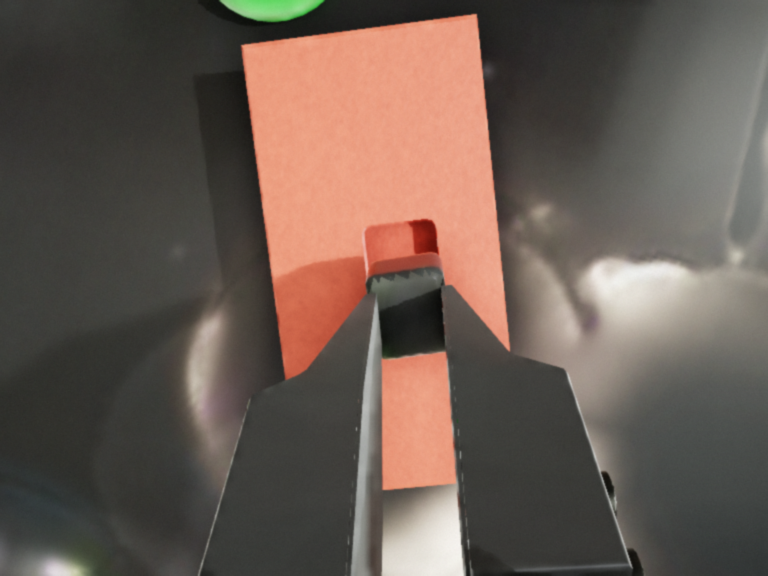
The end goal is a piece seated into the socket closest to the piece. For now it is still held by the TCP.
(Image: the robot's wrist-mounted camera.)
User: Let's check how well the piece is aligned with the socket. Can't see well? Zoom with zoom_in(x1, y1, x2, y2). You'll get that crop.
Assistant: zoom_in(320, 200, 550, 430)
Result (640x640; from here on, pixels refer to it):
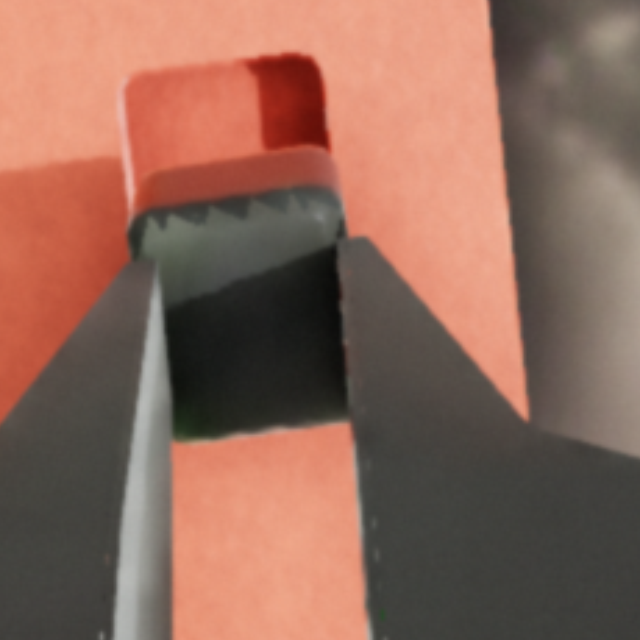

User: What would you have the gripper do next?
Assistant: Tilt the piece's tail end 12° toward the top of the picture, pivoting on its leading end. Twist it 3° clockwise, as seen from its tail end. Shift the piece 0.002 m left and 0.004 m toward the top of the picture. Then push it straight in.

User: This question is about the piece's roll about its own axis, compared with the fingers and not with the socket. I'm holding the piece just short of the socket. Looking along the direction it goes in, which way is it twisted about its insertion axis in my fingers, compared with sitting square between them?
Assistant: Counterclockwise

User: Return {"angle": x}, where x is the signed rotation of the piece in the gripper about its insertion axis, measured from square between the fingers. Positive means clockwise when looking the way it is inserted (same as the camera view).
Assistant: {"angle": -4}

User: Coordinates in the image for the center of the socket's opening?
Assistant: (229, 180)

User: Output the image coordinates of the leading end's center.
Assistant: (250, 261)

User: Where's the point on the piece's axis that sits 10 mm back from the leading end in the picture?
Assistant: (250, 320)

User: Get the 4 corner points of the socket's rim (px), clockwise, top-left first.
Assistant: (112, 73), (320, 49), (346, 286), (140, 308)

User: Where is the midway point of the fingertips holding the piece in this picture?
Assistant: (248, 252)

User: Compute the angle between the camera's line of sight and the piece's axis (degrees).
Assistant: 19°

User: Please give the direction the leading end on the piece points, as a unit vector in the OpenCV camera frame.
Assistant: [0.04, -0.31, 0.95]

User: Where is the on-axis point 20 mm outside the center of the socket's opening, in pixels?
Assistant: (222, 207)

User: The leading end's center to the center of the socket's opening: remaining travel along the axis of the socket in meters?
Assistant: Can't tell exactly from nearly end-on: probably 0.004 to 0.019 m. A side view would settle it.

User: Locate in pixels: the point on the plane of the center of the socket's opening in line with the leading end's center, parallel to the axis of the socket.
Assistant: (253, 233)

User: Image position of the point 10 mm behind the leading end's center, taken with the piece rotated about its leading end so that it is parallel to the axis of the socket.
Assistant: (248, 283)

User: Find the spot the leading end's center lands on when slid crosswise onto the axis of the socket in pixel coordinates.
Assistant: (224, 201)
